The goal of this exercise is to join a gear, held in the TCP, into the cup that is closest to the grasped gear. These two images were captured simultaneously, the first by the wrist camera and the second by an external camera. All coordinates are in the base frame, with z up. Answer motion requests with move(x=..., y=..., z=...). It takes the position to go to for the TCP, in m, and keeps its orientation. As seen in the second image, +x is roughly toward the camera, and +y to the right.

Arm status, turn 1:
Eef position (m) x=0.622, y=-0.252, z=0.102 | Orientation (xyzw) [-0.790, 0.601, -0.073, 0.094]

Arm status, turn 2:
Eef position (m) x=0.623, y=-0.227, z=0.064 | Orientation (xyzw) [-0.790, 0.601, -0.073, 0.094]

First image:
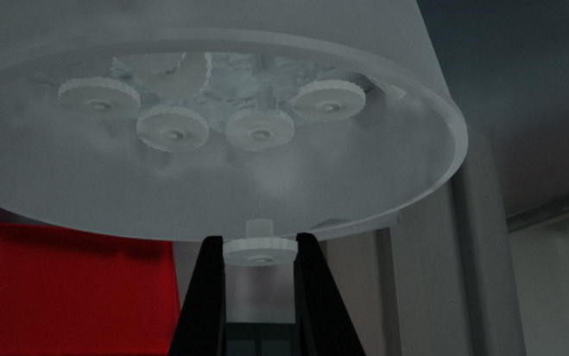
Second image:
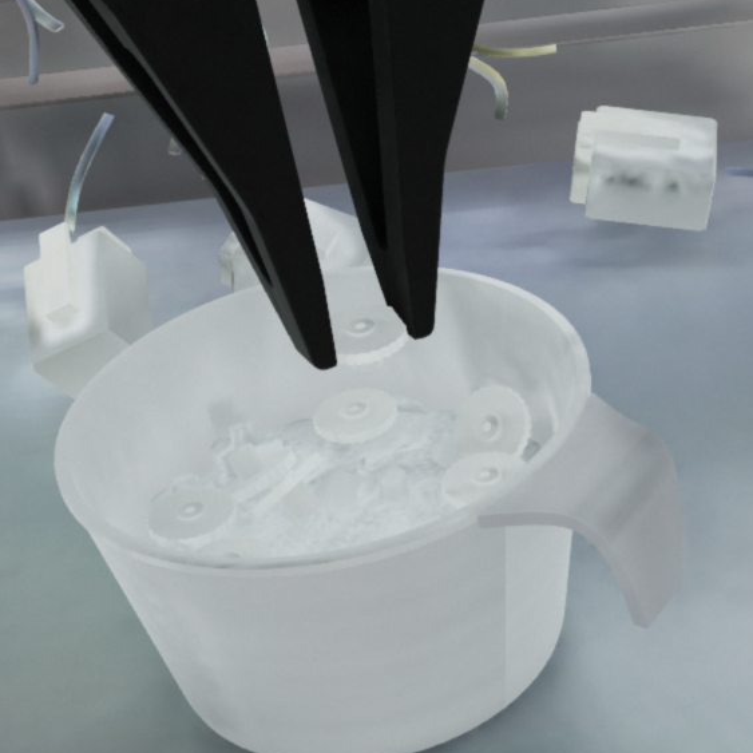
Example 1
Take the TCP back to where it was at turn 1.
move(x=0.622, y=-0.252, z=0.102)
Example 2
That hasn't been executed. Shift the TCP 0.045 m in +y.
move(x=0.623, y=-0.182, z=0.064)
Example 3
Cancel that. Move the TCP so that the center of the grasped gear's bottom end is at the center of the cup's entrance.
move(x=0.619, y=-0.236, z=0.057)
